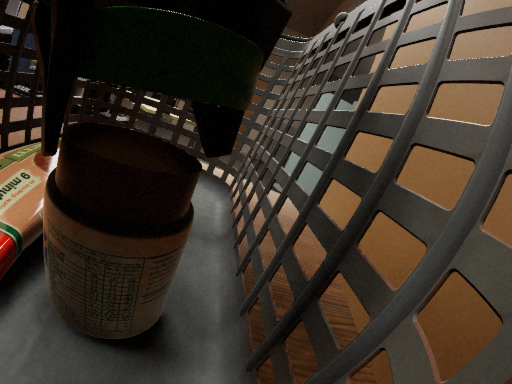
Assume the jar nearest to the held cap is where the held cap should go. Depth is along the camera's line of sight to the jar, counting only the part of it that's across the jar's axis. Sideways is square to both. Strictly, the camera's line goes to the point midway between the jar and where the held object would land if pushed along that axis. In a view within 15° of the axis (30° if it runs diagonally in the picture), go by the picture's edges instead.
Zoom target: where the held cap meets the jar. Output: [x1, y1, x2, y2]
[50, 10, 330, 290]
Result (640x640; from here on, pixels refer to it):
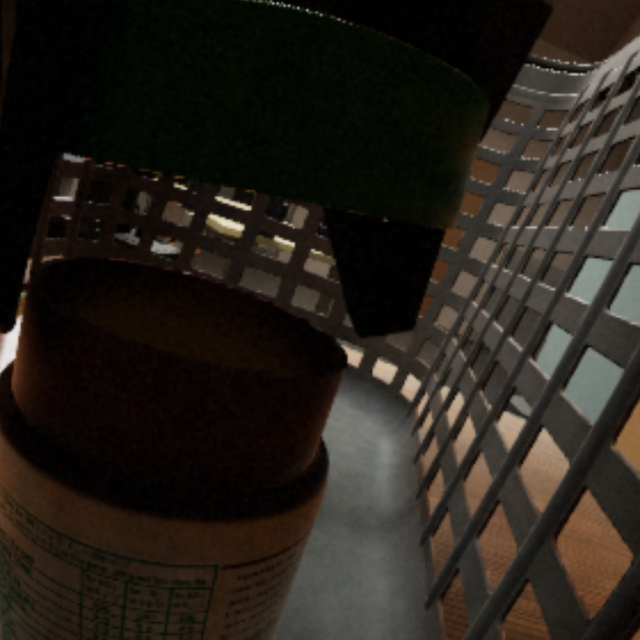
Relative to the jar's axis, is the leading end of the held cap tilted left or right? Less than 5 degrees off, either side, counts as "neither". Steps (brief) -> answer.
Leading end at (255, 177)
20 mm back along its center line: (290, 58)
If it were straight, that would be at (305, 63)
The difference has a component of 15.5 px left
At about 6.15 px/mm, that's 15.5 / 6.15 = 2.5 mm
Its rear end leans asin(2.5 / 20) = 7° that way, so its leading end points right
Answer: right
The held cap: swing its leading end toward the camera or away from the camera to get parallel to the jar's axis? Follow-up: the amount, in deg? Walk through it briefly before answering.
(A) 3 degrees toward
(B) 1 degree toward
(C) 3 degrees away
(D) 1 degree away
If it were straight, the held cap would be seen about 90° from end-on
It's seen about 87° from end-on
Its rear end leans 90 - 87 = 3° toward the camera, so its leading end points away from the camera
Answer: A
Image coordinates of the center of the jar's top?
(192, 306)
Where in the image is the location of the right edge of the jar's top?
(346, 351)
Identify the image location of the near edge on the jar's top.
(174, 358)
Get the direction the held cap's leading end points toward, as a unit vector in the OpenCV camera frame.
[-0.30, 0.89, 0.35]
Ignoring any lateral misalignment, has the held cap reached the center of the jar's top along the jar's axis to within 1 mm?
no
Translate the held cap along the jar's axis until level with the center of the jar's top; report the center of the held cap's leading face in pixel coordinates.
(207, 318)
